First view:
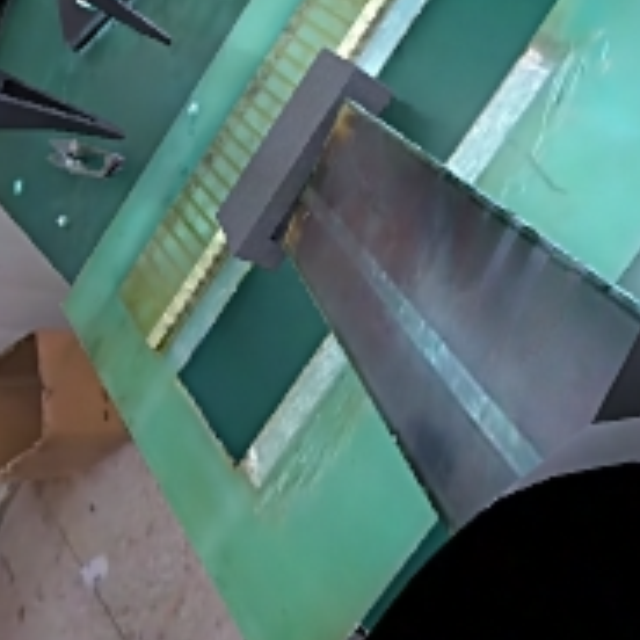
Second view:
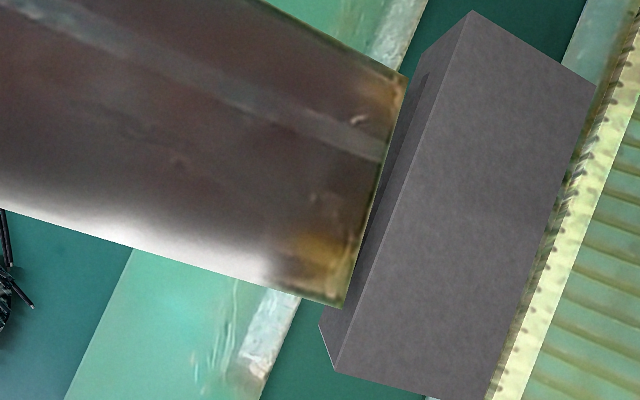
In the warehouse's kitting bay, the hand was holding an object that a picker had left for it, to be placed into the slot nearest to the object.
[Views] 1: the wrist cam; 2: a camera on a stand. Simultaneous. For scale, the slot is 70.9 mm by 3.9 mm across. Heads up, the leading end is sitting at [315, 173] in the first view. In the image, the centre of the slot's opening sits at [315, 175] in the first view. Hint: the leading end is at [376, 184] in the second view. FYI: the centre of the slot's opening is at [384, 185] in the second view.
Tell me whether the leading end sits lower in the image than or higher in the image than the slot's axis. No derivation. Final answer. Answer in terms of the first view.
higher
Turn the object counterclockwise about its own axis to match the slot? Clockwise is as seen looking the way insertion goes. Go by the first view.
no
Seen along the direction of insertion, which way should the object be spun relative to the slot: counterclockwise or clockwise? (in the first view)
It should be spun clockwise.
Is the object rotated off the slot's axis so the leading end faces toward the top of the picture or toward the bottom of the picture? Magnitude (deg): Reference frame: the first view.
down, 1.3°
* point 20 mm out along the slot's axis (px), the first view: [330, 191]
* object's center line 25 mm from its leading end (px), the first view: [333, 194]
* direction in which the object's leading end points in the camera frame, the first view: [-0.40, -0.35, 0.85]
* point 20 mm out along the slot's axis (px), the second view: [321, 158]
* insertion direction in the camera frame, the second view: [0.91, 0.36, 0.19]
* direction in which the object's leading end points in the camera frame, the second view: [0.91, 0.35, 0.22]
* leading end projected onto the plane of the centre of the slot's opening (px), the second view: [384, 188]
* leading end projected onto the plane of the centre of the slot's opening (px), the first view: [313, 171]
